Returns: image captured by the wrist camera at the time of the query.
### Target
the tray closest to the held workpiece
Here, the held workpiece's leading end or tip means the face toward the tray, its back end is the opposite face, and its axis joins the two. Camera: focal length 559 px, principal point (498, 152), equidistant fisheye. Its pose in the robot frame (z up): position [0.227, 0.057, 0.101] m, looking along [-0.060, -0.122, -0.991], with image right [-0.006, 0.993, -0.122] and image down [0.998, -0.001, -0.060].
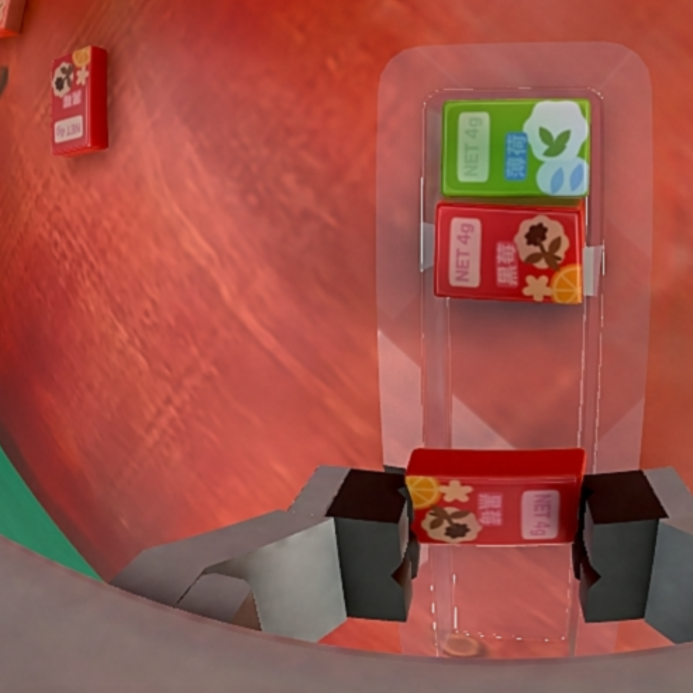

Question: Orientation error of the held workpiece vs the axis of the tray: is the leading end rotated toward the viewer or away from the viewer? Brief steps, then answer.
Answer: If it were straight, the held workpiece would be seen about 31° from end-on
It's seen about 46° from end-on
Its back end leans 46 - 31 = 15° away from the viewer, so its leading end points toward the viewer
So: toward

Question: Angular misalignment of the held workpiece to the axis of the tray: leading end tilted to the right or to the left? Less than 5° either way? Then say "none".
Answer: left

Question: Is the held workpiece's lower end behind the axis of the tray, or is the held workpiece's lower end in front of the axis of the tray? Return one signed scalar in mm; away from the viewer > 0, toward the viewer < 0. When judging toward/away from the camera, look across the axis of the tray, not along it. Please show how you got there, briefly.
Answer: Leading end at (499, 484), tray at (508, 448)
Gap along the axis ≈ 11.4 mm
Pushed straight in, it lands at (507, 452)
Its miss has a component of 4.0 px away from the viewer
Scale that way ≈ 4.95 px/mm
Offset = 4.0 / 4.95 = 0.8 mm
So: 0.8

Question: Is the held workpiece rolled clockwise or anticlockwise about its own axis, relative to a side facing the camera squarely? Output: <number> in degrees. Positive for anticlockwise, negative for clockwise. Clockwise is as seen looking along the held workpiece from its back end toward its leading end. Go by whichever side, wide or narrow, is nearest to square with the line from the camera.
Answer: -1

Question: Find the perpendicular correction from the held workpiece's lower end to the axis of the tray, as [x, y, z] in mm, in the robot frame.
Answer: [-0.8, 0.2, 0.0]

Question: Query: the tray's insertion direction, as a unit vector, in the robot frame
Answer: [0.00, 0.00, -1.00]
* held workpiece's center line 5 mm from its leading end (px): (499, 508)
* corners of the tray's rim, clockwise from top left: (425, 91), (600, 89), (572, 676), (439, 666)
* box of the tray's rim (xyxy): [425, 89, 600, 676]
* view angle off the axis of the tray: 28°
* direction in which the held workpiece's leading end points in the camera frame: [-0.01, -0.21, 0.98]
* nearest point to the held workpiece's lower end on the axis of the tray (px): (500, 480)
